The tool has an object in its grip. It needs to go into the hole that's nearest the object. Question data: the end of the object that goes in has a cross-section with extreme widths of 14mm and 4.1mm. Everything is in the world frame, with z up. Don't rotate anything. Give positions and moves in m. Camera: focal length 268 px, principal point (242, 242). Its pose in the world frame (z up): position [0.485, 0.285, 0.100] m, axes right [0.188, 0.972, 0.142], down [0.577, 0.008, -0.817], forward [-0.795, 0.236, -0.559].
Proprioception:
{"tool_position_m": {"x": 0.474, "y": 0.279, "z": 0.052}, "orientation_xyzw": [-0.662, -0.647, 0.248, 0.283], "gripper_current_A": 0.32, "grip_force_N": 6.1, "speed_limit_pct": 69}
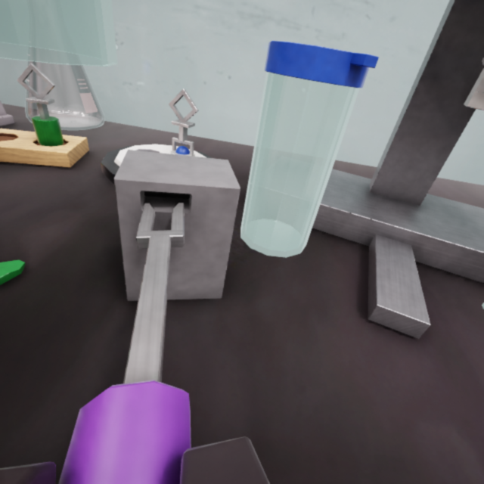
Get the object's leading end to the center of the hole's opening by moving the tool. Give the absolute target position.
{"x": 0.473, "y": 0.280, "z": 0.054}

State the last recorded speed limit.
69%

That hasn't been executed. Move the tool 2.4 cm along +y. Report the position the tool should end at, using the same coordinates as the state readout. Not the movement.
{"x": 0.474, "y": 0.303, "z": 0.052}
